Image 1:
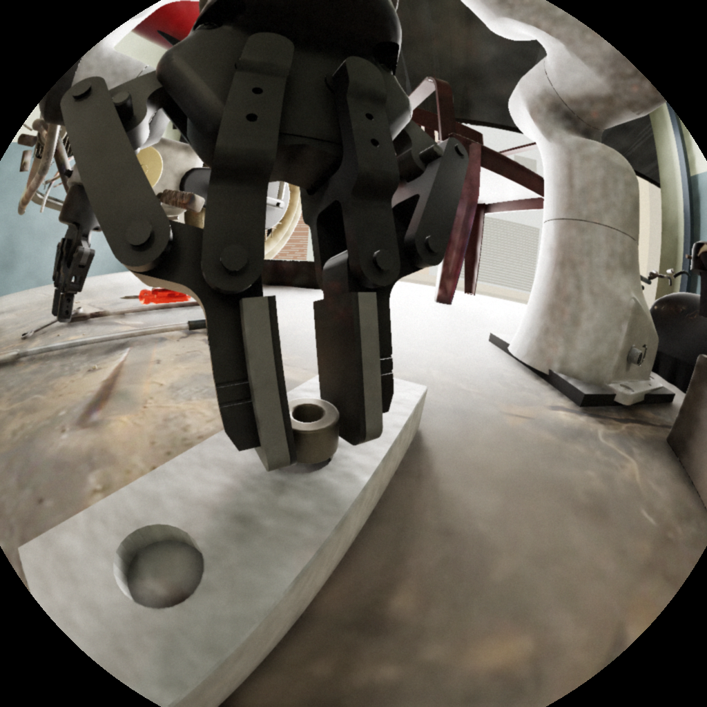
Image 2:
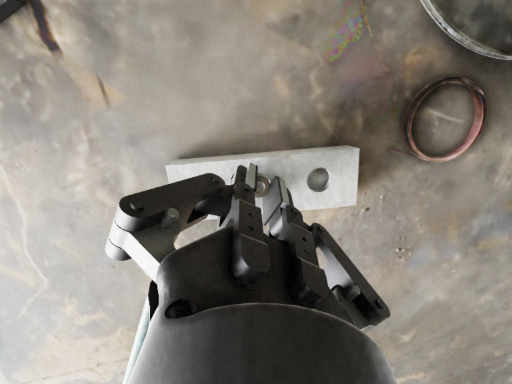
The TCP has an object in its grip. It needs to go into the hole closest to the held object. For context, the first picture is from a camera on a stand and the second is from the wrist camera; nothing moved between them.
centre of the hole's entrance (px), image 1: [298, 449]
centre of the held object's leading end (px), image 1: [308, 444]
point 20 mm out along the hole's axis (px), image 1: [298, 387]
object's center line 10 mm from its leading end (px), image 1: [307, 414]
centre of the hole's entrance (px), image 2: [257, 185]
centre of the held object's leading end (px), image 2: [257, 183]
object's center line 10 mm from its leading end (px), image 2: [258, 186]
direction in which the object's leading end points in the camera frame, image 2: [-0.12, -0.30, 0.95]
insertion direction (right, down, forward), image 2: [-0.08, -0.29, 0.95]
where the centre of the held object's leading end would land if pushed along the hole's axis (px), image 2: [256, 182]
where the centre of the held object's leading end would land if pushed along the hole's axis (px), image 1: [308, 452]

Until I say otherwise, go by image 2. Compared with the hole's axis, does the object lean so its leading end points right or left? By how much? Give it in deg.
left, 2°

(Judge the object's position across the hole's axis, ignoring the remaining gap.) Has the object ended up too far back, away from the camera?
No

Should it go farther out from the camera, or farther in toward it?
Farther out from the camera, 2.9 mm.
